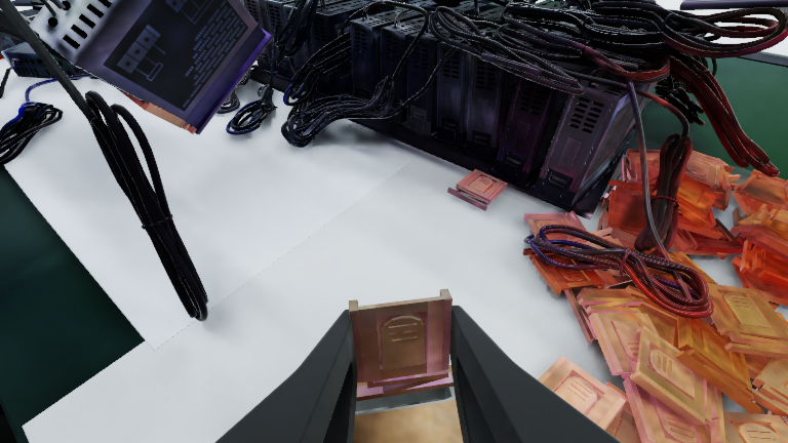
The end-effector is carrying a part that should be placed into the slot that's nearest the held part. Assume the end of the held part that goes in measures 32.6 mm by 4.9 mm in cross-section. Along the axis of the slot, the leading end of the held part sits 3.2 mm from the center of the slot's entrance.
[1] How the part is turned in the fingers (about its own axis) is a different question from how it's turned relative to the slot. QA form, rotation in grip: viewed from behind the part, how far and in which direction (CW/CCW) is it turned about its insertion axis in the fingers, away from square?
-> 8° CCW

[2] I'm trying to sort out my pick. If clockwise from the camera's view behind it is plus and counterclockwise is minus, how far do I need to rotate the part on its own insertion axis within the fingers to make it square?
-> 8°

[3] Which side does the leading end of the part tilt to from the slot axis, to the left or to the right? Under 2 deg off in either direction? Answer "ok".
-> ok

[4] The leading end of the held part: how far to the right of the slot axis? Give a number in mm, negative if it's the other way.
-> 3

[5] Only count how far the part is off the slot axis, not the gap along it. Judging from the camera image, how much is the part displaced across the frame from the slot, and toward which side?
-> 3 mm toward the right

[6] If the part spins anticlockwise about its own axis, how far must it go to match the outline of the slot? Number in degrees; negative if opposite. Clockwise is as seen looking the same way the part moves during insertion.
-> 0

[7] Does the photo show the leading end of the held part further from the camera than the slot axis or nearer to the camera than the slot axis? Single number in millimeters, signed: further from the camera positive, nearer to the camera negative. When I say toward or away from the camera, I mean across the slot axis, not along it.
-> 0

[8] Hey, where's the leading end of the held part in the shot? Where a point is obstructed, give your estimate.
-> [403, 388]

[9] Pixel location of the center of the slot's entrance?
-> [394, 395]

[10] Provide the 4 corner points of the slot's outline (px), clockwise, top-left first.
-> [338, 392], [445, 375], [452, 398], [338, 416]

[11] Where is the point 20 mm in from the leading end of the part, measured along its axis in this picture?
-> [401, 342]

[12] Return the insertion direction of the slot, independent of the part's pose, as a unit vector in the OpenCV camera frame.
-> [0.04, 0.90, 0.44]

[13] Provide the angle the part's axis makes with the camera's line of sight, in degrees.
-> 39

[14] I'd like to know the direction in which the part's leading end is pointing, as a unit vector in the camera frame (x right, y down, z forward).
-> [0.03, 0.90, 0.44]

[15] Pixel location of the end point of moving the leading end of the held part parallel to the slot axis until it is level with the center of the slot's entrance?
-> [403, 395]

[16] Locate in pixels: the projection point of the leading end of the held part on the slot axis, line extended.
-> [394, 388]

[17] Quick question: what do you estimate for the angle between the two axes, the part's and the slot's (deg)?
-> 0
